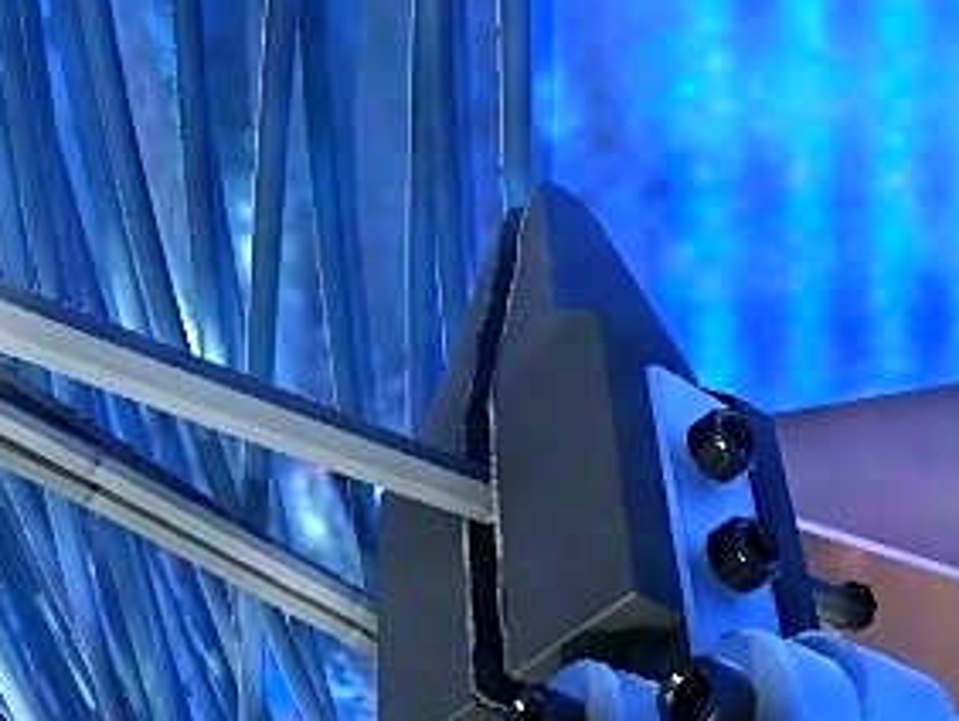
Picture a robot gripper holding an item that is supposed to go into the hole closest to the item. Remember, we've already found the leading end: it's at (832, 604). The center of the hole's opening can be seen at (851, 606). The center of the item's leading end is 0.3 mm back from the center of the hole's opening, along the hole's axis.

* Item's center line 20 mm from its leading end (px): (700, 562)
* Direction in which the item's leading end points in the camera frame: [0.66, 0.30, 0.69]
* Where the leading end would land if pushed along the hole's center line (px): (834, 604)
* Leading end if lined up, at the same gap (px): (850, 606)
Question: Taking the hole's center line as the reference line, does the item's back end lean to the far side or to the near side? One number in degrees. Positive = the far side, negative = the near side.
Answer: 11
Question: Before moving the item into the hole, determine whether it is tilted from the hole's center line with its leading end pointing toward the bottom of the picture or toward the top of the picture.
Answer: Down
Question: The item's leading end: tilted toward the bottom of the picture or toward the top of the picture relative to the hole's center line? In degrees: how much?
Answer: 6° down
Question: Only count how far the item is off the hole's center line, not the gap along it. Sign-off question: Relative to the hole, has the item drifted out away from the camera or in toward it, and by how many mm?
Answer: Out away from the camera, 2.0 mm
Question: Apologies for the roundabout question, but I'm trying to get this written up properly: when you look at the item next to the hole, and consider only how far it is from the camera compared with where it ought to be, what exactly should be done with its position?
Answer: Move it closer to the camera
